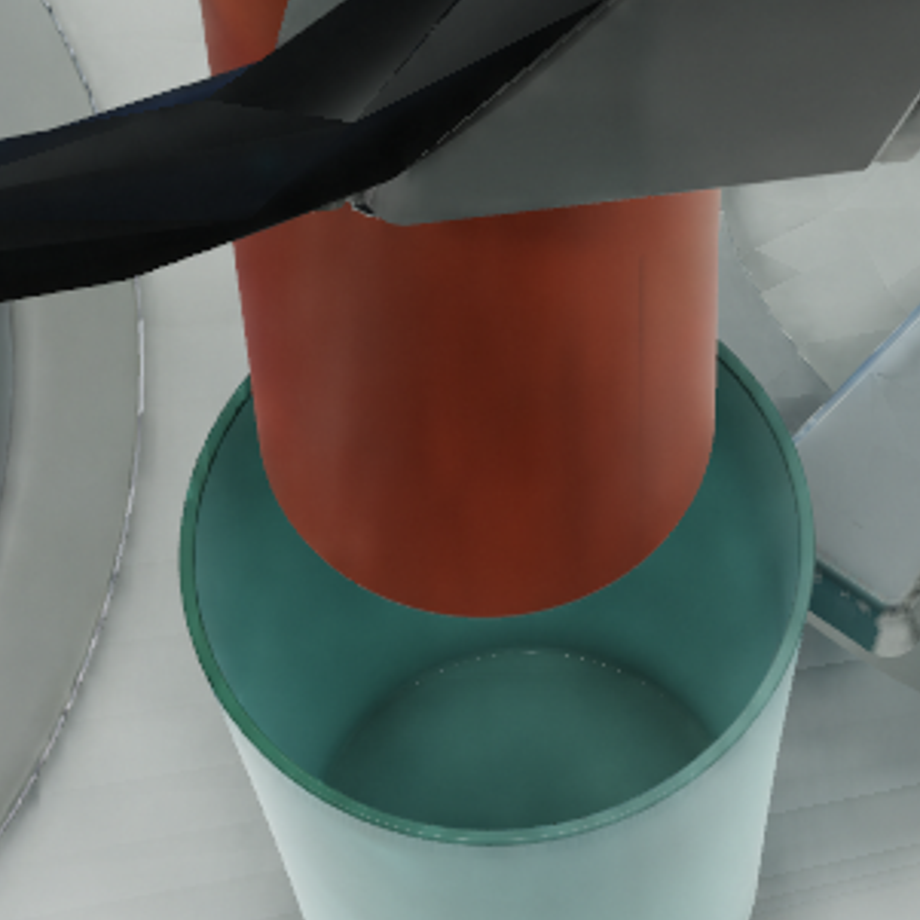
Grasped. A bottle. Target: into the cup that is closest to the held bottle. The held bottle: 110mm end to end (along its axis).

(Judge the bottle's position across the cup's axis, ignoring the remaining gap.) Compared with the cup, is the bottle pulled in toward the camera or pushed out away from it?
Pushed out
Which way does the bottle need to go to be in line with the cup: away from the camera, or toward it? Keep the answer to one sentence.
It needs to go toward the camera.
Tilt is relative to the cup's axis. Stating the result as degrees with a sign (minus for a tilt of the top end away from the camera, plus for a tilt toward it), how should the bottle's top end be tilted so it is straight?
+5°
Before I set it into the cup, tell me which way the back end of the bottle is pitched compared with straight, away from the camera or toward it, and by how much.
Away from the camera by 5°
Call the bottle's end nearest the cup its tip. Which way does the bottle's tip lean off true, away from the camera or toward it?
Toward
